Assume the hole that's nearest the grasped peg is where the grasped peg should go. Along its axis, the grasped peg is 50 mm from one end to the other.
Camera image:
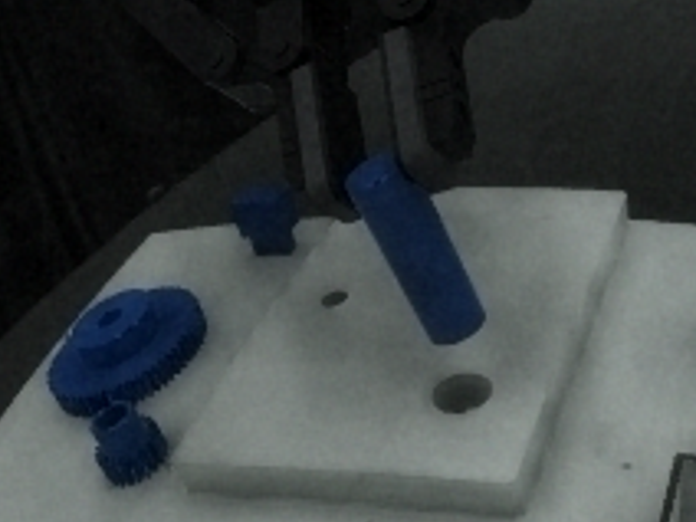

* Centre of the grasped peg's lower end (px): (457, 326)
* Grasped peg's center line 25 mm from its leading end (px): (418, 251)
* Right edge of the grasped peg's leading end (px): (486, 314)
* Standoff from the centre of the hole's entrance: 23 mm

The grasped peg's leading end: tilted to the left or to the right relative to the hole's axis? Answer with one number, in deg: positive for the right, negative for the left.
13

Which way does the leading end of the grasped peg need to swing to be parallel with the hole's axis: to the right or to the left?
Left

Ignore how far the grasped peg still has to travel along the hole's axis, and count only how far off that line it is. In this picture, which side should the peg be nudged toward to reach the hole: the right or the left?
It should be nudged toward the left.
